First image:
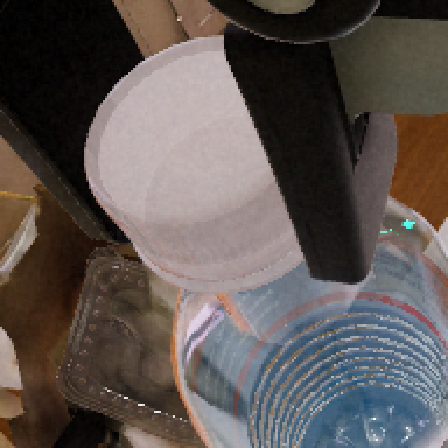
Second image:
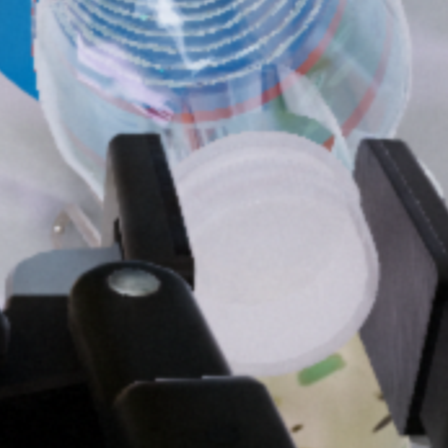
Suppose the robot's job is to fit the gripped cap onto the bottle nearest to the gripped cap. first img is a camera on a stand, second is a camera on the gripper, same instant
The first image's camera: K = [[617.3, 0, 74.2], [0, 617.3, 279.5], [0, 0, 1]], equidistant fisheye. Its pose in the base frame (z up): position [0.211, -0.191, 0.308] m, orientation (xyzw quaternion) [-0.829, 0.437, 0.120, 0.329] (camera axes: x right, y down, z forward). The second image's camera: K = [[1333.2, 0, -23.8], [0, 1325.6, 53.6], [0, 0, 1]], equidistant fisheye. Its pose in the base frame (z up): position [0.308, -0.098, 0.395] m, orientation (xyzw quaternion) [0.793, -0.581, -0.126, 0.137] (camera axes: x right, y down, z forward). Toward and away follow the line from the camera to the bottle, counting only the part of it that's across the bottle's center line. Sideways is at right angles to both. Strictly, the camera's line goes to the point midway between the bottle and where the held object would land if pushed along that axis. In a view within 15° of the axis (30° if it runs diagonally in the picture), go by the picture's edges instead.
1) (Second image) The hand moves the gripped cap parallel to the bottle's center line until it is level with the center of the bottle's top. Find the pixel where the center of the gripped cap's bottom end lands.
(246, 203)
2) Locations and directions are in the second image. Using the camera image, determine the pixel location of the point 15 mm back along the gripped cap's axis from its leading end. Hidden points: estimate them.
(272, 293)
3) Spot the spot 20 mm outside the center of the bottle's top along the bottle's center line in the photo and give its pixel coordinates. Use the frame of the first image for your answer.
(221, 116)
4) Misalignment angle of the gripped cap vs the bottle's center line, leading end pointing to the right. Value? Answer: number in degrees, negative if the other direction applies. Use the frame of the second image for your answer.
1
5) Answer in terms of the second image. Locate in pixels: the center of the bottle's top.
(268, 194)
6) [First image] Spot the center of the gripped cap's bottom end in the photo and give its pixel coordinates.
(230, 190)
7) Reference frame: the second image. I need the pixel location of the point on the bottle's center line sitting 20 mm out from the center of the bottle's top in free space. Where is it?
(294, 270)
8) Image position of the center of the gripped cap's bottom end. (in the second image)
(254, 228)
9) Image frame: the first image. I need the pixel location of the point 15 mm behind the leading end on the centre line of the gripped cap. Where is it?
(187, 118)
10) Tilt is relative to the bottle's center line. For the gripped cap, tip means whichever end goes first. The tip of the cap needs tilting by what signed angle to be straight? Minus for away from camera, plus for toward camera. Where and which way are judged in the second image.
-2°
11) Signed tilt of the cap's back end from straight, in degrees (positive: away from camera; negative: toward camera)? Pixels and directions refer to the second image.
+2°
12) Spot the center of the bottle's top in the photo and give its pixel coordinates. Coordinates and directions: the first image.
(267, 212)
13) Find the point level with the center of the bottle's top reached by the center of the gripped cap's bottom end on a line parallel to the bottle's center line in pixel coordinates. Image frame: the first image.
(245, 219)
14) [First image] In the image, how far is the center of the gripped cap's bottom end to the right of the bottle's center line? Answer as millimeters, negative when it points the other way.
-3
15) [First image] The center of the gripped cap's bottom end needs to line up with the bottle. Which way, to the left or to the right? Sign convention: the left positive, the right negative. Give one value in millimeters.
-3
